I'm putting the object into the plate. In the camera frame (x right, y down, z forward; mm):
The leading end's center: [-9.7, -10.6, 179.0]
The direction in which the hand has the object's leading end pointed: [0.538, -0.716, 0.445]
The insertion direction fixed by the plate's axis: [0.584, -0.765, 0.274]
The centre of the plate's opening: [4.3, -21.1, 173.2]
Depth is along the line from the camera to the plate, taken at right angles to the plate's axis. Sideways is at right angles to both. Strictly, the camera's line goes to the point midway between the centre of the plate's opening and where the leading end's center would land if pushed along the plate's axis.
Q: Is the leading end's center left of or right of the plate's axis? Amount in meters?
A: left, 0.004 m
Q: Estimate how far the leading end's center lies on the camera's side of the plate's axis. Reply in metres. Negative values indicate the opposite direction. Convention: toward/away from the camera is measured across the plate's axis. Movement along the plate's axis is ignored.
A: -0.011
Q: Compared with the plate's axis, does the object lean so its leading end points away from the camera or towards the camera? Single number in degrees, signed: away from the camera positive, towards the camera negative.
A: 11
